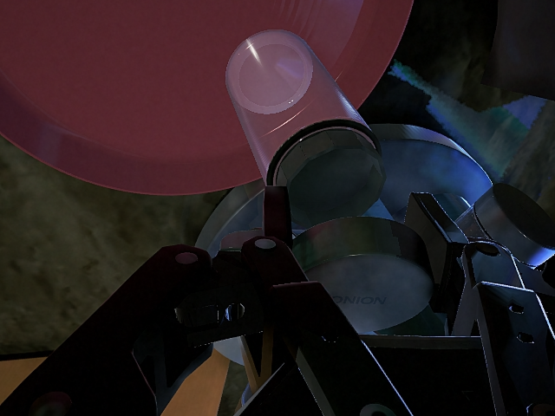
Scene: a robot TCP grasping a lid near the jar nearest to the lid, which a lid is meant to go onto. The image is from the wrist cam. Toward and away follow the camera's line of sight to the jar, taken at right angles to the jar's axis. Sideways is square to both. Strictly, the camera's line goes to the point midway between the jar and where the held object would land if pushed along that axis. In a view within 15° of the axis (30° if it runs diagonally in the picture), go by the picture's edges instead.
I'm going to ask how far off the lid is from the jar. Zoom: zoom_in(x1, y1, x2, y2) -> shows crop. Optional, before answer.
zoom_in(190, 30, 490, 330)
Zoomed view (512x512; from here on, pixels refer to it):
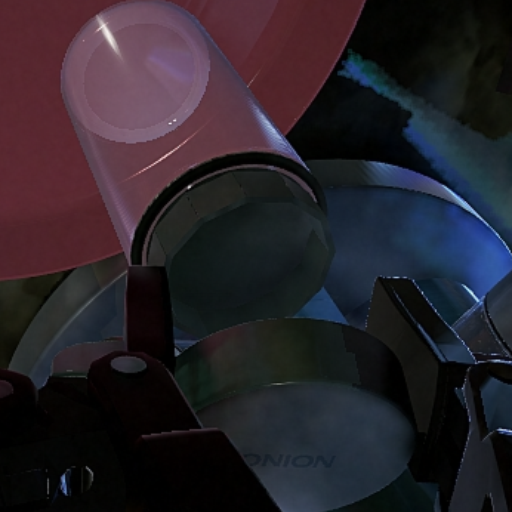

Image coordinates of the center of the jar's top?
[247, 272]

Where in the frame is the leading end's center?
[277, 395]

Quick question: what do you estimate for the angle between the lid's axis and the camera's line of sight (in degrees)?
56

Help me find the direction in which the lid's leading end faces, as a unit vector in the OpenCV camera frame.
[-0.02, -0.76, 0.65]

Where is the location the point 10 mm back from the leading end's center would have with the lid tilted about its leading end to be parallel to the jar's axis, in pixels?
[299, 438]

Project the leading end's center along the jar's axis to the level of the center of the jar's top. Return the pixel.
[220, 285]

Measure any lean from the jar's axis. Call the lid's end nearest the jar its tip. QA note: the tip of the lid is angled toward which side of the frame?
Right

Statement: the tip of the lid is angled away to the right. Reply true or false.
true
